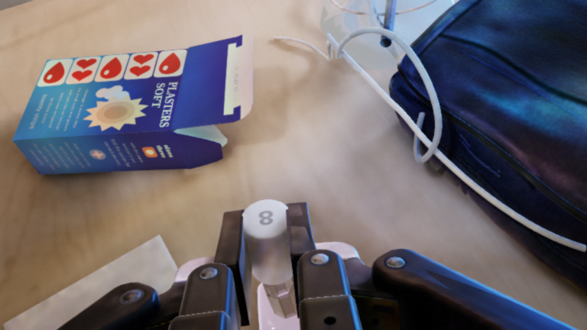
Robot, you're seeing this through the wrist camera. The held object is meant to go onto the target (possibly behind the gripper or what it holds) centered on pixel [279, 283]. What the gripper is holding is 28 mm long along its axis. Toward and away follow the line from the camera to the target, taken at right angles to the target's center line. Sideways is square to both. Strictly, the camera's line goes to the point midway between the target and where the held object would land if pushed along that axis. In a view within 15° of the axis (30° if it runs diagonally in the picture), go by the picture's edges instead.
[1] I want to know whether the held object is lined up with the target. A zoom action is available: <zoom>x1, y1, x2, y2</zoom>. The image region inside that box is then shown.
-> <zoom>220, 180, 370, 330</zoom>
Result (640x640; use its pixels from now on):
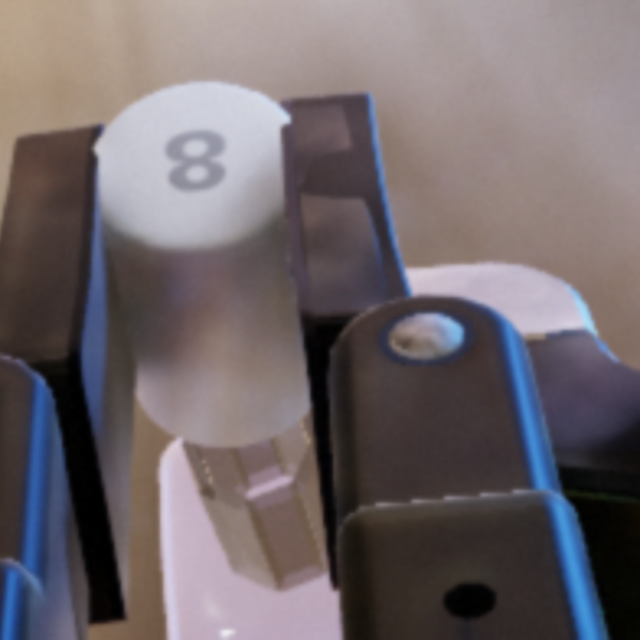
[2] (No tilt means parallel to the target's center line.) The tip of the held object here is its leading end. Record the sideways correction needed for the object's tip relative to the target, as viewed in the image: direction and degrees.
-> Right, 6°
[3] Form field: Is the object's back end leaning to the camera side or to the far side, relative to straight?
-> The back end leans 10° to the far side.
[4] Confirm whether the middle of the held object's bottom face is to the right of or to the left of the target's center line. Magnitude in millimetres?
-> 0.8 mm right
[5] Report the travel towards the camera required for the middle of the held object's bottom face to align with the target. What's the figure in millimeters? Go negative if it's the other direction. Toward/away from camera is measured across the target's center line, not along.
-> 1.5
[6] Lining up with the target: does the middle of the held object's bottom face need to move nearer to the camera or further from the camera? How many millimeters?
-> 1.5 mm nearer
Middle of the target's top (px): x=252, y=442
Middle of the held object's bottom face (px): x=231, y=359
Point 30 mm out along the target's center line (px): x=203, y=310
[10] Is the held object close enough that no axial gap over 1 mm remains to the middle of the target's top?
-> No
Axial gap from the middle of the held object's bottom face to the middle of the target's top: 15.8 mm
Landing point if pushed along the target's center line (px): x=255, y=425
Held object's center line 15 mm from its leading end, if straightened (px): x=205, y=287
